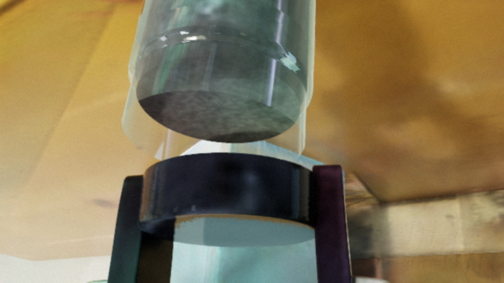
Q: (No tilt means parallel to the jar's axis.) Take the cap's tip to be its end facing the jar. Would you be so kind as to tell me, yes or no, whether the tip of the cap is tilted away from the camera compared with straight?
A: No
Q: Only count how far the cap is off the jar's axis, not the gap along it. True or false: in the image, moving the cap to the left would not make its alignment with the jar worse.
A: True
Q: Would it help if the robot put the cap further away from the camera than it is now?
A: No
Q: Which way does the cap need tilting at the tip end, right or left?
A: Right
